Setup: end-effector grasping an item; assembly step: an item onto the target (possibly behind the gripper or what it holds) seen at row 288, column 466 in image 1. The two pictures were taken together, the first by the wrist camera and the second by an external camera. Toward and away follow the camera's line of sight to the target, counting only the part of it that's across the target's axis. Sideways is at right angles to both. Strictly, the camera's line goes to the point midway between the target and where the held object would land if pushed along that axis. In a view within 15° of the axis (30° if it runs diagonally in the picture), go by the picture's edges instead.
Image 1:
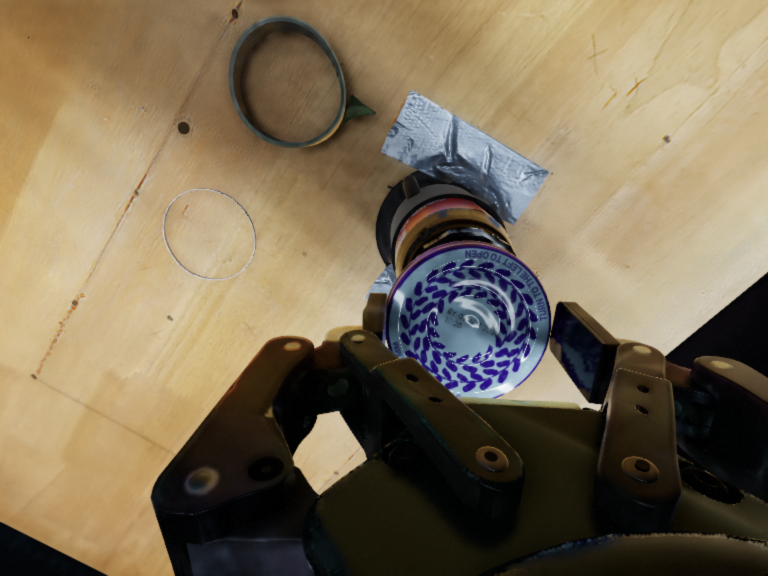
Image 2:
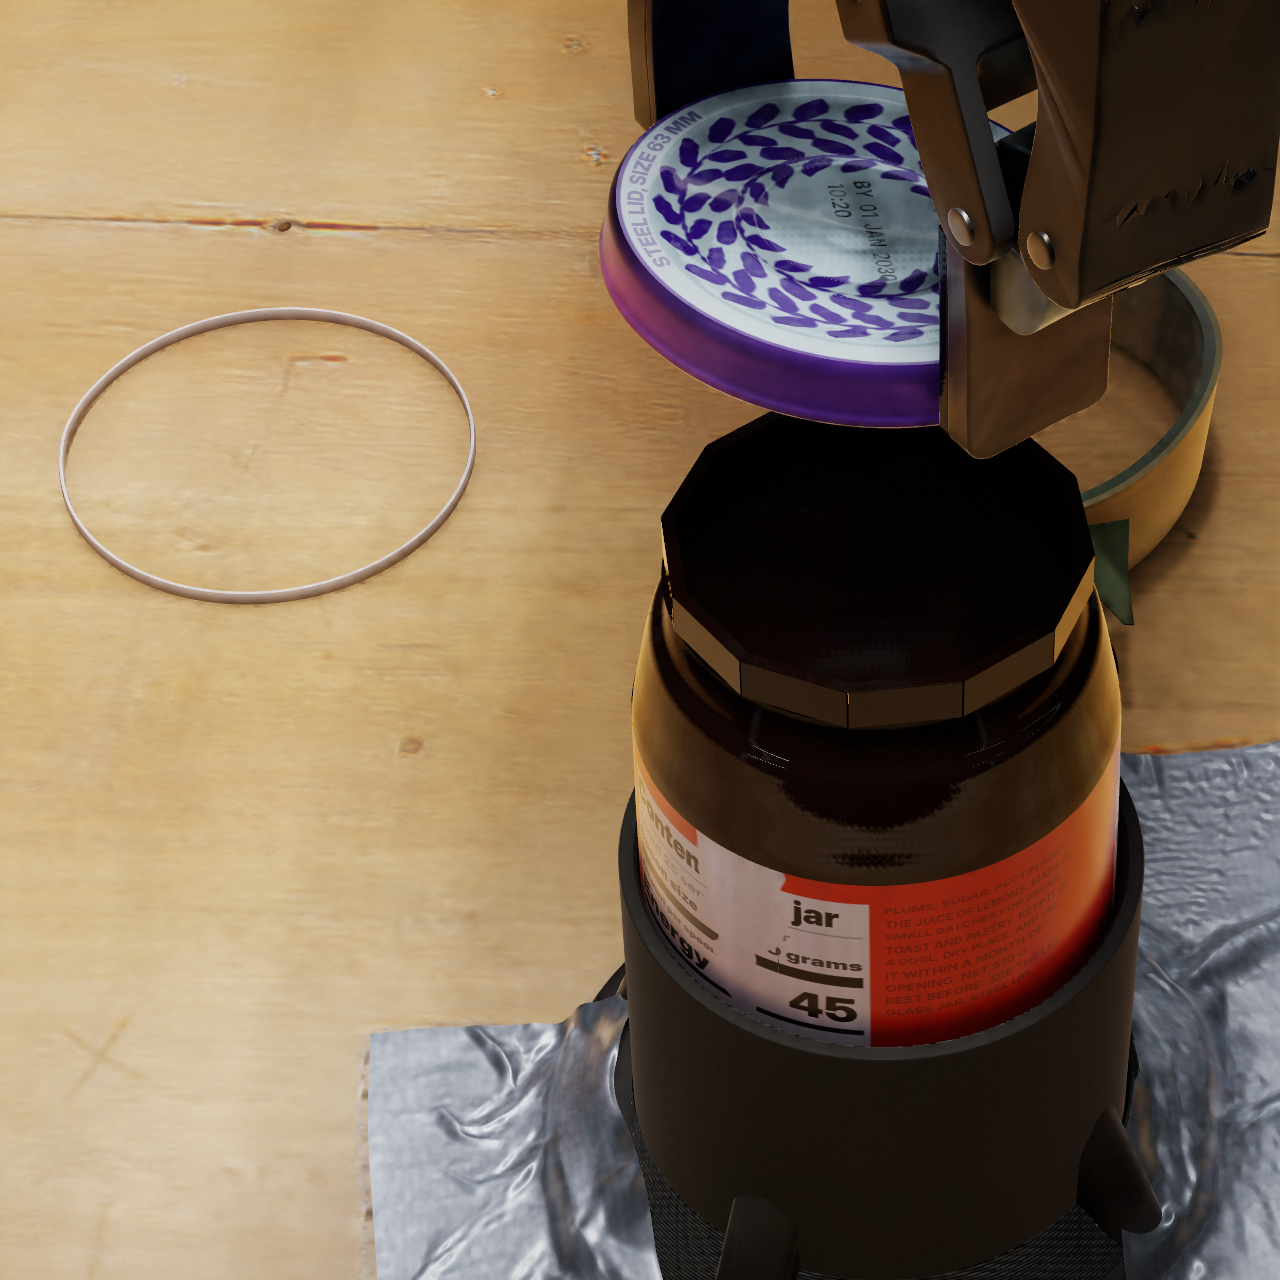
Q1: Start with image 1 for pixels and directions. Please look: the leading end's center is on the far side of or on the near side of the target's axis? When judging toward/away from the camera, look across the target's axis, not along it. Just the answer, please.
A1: near side
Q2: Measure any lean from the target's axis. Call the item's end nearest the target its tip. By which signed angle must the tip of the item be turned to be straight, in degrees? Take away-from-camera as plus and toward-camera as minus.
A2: -8°
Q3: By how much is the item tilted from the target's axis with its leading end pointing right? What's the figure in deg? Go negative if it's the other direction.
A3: -4
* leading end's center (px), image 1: (464, 321)
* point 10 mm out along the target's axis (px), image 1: (469, 295)
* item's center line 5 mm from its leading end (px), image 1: (466, 324)
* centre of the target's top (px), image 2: (875, 535)
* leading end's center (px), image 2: (847, 272)
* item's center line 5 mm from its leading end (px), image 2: (852, 242)
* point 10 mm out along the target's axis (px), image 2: (875, 483)
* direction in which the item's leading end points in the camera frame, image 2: [-0.10, 0.75, 0.66]
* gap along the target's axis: 42.5 mm
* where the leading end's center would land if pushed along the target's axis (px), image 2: (850, 501)
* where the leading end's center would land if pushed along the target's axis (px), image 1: (451, 286)
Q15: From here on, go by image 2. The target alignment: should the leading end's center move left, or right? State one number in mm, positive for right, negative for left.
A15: +3.5
